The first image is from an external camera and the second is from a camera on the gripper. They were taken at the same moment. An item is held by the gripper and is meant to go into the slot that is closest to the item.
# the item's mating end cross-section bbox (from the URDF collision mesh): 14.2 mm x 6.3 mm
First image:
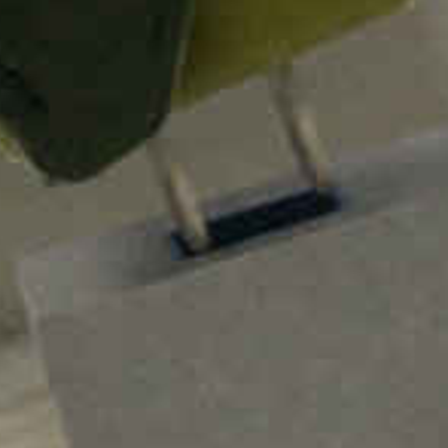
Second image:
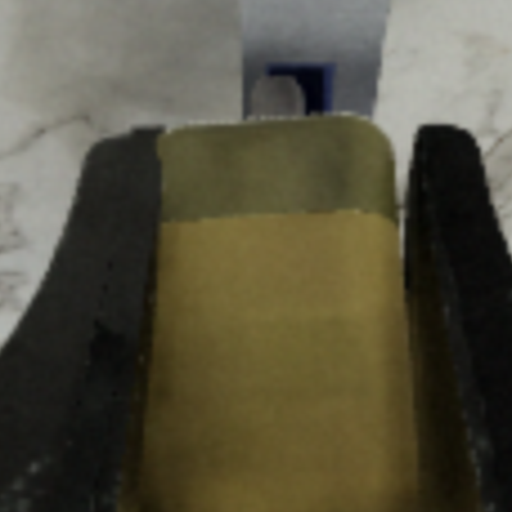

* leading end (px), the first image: (260, 216)
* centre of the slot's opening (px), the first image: (257, 221)
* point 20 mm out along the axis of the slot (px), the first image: (202, 19)
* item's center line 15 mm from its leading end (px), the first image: (204, 70)
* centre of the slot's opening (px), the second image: (299, 103)
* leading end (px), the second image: (282, 111)
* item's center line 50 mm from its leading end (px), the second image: (287, 484)
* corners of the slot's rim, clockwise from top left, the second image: (269, 67), (331, 68), (326, 136), (269, 136)
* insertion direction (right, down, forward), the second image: [-0.02, -0.84, 0.54]
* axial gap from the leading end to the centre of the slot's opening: 1.1 mm
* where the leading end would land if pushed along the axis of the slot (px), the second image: (282, 104)
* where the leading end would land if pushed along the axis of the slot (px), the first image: (263, 227)

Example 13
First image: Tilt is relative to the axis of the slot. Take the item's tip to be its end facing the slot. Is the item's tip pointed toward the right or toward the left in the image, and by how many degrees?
Toward the right, 5°

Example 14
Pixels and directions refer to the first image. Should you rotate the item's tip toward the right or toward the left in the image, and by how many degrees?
Toward the left, 5°

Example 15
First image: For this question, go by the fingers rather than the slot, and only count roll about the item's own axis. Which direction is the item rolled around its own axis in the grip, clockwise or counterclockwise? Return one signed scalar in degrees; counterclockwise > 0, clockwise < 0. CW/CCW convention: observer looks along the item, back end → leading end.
6

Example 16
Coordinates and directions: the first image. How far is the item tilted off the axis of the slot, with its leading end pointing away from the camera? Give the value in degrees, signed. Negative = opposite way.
0

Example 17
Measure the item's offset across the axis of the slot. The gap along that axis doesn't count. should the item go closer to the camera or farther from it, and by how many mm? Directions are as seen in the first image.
farther from the camera, 2.1 mm

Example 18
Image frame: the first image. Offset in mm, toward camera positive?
2.1 mm
